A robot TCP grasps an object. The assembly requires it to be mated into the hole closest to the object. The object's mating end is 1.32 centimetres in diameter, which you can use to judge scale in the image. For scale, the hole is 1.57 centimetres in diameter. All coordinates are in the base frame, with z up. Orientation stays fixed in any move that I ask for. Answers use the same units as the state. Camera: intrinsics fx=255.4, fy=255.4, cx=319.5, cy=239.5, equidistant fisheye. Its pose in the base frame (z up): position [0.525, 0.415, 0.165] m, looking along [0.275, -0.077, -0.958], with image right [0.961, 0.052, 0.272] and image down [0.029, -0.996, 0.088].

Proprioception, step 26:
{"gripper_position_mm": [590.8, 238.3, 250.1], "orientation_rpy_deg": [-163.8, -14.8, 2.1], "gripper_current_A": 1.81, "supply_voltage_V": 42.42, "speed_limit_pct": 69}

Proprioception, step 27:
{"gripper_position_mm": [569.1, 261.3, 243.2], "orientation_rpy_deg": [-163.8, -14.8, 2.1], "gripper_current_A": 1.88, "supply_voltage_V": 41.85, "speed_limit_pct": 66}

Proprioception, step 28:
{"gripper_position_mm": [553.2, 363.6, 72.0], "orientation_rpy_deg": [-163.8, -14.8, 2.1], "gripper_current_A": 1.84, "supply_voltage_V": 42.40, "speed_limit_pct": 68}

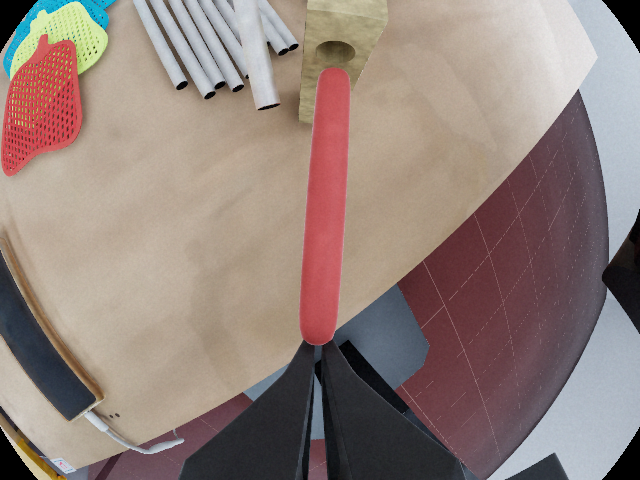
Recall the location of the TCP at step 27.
[569.1, 261.3, 243.2]
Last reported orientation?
[-163.8, -14.8, 2.1]
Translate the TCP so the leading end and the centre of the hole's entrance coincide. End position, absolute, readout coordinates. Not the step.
[551.5, 371.3, 77.2]
